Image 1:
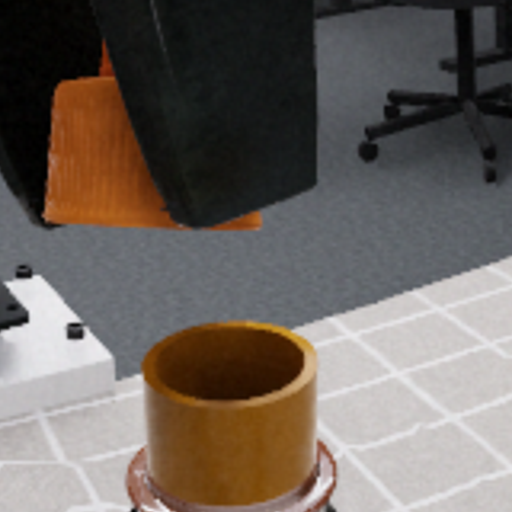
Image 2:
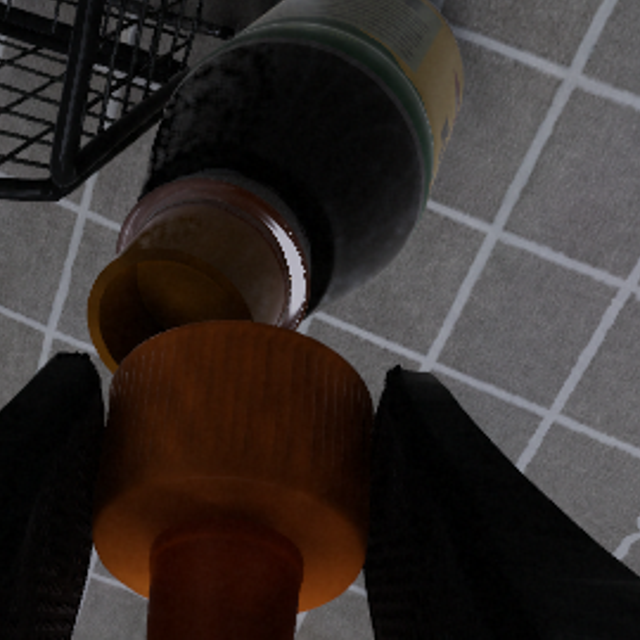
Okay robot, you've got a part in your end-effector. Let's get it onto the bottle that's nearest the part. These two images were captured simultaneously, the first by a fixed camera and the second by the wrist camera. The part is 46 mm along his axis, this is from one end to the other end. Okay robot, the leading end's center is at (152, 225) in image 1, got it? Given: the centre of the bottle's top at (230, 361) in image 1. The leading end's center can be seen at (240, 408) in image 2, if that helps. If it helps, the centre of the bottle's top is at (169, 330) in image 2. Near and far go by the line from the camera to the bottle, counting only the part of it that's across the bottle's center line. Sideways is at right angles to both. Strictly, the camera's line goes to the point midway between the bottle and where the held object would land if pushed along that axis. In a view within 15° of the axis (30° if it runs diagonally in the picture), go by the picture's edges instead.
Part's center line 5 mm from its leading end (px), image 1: (153, 190)
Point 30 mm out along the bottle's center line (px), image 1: (220, 155)
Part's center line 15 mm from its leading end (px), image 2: (230, 516)
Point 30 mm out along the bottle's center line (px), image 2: (78, 454)
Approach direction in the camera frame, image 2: [0.27, -0.40, 0.87]
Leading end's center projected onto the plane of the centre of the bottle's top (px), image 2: (275, 342)
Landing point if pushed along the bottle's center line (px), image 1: (159, 329)

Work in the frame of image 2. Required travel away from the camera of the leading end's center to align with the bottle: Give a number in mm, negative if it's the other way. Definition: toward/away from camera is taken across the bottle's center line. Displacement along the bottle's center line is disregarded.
8

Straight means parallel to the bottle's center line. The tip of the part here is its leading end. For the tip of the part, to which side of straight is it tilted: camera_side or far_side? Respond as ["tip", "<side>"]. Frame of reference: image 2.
["tip", "camera_side"]

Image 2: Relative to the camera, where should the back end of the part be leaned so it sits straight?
Toward the camera

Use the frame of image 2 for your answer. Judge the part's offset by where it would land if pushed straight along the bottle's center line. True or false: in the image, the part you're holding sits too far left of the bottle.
False

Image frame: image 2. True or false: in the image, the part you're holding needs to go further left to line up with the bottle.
True

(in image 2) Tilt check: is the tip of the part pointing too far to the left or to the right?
left

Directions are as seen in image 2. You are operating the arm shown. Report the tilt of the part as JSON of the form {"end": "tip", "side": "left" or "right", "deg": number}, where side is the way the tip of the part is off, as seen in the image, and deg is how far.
{"end": "tip", "side": "left", "deg": 18}

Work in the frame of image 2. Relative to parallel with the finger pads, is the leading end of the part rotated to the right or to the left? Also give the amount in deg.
3° right

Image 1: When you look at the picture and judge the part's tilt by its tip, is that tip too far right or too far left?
The tip is too far left.

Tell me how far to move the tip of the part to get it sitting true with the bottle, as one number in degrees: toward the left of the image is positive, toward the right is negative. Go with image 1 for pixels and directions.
-7°

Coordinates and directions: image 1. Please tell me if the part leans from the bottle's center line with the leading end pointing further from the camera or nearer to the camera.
Nearer

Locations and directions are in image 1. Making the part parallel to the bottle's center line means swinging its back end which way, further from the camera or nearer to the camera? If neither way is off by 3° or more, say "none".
Nearer
